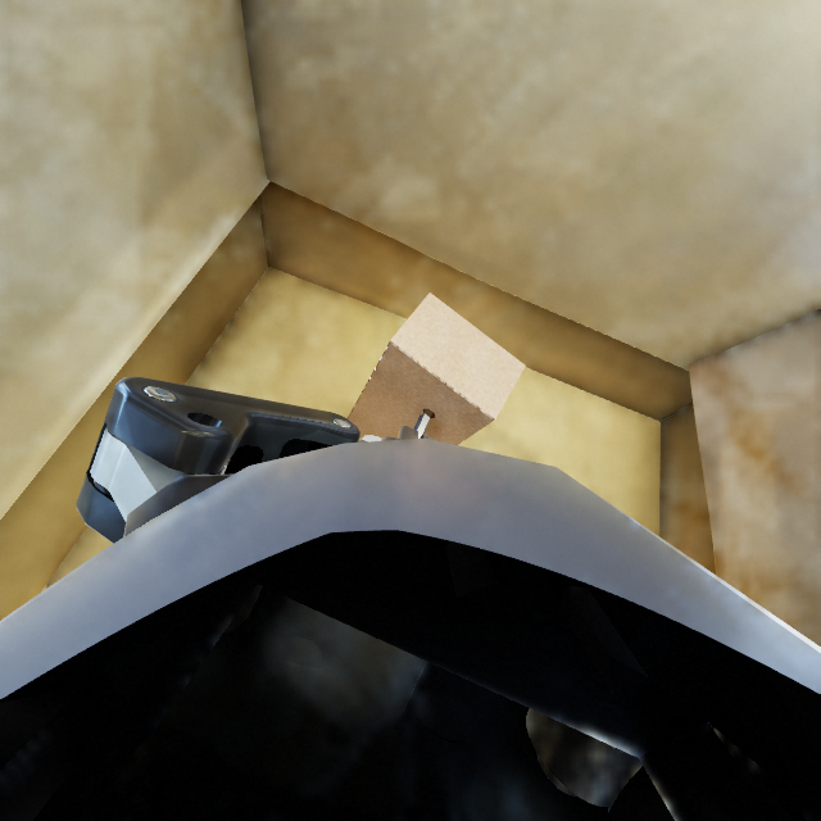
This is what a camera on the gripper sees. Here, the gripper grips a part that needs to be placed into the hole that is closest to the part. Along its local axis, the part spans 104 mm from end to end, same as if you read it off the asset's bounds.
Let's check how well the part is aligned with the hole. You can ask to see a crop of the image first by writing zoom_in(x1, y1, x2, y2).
zoom_in(350, 360, 480, 490)
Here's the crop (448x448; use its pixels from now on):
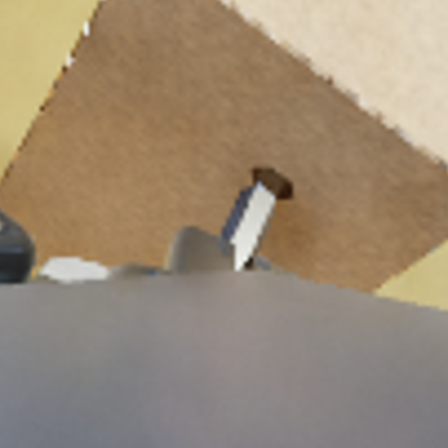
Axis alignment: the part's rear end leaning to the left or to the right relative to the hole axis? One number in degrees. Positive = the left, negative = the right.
-8
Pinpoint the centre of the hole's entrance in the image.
(272, 183)
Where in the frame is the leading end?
(259, 198)
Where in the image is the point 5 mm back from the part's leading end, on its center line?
(247, 225)
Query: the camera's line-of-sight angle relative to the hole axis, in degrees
61
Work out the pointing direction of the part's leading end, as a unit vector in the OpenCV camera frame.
[0.33, -0.68, 0.65]
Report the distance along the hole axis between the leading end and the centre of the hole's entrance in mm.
3.9 mm
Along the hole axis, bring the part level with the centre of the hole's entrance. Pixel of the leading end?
(274, 176)
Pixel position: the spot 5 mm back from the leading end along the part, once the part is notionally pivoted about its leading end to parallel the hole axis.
(240, 226)
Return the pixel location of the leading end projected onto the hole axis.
(257, 204)
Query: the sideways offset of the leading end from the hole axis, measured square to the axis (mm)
1.6
